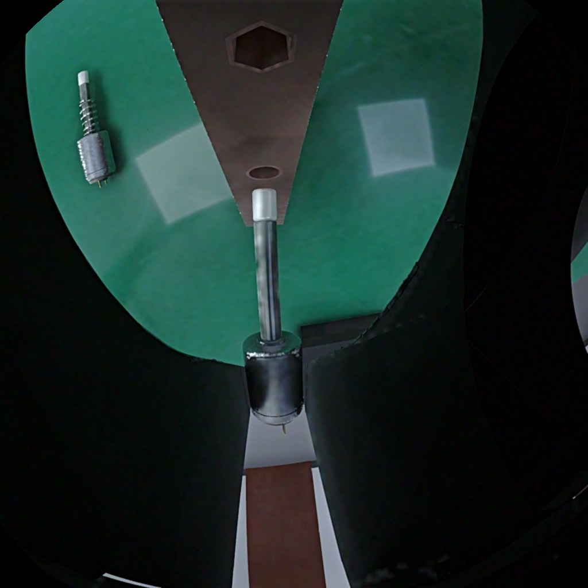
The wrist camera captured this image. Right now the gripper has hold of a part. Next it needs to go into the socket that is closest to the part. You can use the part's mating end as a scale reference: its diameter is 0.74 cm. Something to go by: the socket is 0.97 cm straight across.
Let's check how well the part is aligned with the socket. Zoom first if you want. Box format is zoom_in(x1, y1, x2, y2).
zoom_in(180, 110, 330, 260)
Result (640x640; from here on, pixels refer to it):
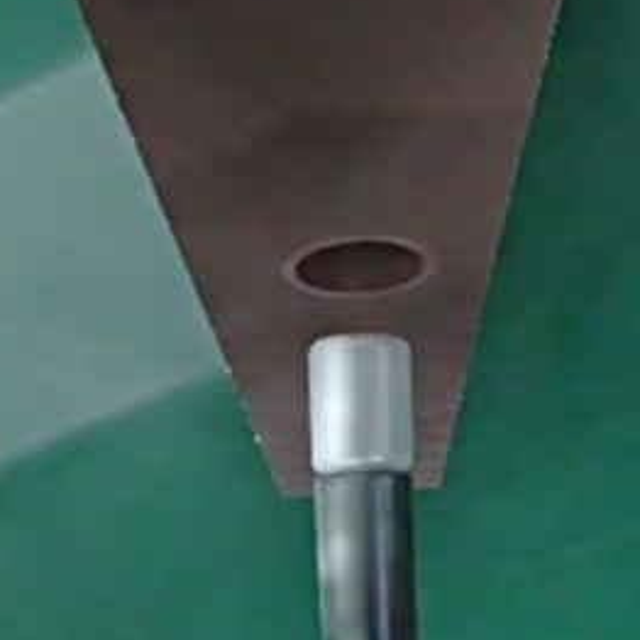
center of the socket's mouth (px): (360, 268)
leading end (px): (358, 340)
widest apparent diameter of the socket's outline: 130 px
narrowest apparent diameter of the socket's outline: 51 px
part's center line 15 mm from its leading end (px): (366, 540)
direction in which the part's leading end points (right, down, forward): [-0.03, -0.97, -0.25]
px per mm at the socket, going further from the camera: 5.3
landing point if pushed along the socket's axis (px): (355, 270)

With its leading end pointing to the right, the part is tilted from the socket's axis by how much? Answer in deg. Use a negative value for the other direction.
1

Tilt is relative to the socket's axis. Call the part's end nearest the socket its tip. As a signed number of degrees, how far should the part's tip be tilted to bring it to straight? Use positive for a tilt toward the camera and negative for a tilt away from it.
-11°

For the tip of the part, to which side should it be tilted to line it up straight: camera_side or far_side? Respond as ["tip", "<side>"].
["tip", "far_side"]

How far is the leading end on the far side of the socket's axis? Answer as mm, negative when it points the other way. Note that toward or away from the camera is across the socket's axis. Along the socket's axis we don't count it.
0
